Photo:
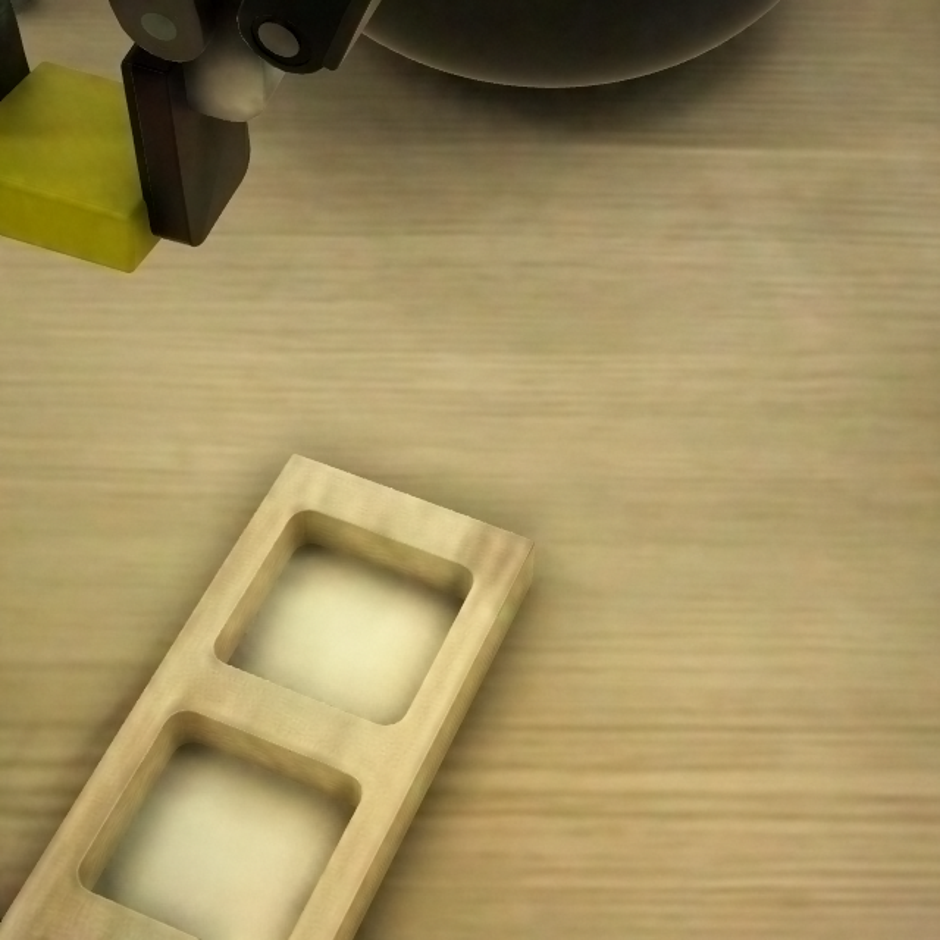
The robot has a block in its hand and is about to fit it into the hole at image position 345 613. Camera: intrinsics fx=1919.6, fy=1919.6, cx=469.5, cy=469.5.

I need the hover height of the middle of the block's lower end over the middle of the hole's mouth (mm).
101.0 mm

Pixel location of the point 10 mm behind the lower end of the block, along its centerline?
(84, 138)

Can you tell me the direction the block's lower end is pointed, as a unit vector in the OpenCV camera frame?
[-0.09, 0.73, 0.68]

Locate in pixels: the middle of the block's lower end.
(87, 193)

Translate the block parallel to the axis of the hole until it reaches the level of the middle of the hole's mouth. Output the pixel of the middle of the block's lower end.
(158, 566)

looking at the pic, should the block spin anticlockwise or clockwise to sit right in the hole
clockwise

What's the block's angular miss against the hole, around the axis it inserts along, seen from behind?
3 degrees counterclockwise

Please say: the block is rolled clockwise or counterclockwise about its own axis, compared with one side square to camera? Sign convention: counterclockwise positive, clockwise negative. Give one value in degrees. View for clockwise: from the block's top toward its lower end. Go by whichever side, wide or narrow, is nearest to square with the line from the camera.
-30

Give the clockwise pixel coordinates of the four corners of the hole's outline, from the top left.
(298, 504), (480, 571), (396, 731), (205, 655)

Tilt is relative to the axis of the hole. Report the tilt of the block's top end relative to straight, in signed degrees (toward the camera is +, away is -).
-9°

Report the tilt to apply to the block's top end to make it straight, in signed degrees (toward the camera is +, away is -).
+9°

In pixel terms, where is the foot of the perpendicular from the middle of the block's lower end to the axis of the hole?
(324, 245)

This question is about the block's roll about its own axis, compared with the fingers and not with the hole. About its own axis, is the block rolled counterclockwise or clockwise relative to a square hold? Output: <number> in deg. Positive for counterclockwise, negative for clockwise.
2

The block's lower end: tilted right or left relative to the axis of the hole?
Left

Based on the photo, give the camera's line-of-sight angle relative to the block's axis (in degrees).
55 degrees

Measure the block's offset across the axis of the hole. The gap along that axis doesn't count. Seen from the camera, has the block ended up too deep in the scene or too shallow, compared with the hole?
Too deep

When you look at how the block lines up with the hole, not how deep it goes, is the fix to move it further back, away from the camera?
No
